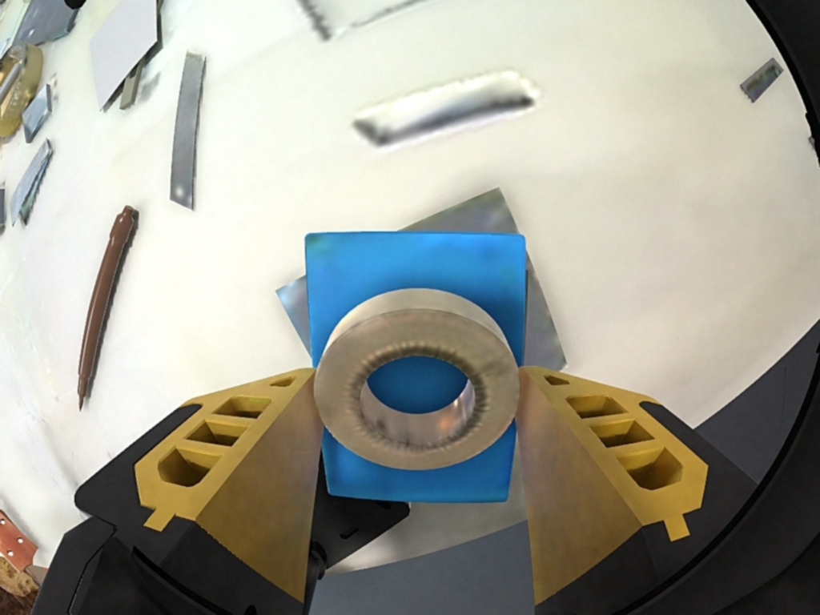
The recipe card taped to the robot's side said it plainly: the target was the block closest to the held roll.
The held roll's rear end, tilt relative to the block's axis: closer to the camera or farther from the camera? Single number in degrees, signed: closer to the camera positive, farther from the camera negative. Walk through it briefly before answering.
If it were straight, the held roll would be seen about 22° from end-on
It's seen about 36° from end-on
Its rear end leans 36 - 22 = 14° farther from the camera, so its leading end points closer to the camera
So: -14

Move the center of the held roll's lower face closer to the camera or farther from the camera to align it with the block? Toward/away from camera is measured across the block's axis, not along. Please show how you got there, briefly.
Leading end at (417, 375), block at (419, 392)
Gap along the axis ≈ 8.3 mm
Pushed straight on, it lands at (416, 365)
Its miss has a component of 27.0 px closer to the camera
Scale that way ≈ 2.96 px/mm
Offset = 27.0 / 2.96 = 9.1 mm
So: Farther
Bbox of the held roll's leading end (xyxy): [323, 288, 510, 440]
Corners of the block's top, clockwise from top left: (303, 233), (532, 232), (507, 502), (329, 504)
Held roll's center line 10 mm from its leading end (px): (417, 397)
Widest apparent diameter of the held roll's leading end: 187 px
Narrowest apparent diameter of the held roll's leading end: 153 px
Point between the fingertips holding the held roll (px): (417, 382)
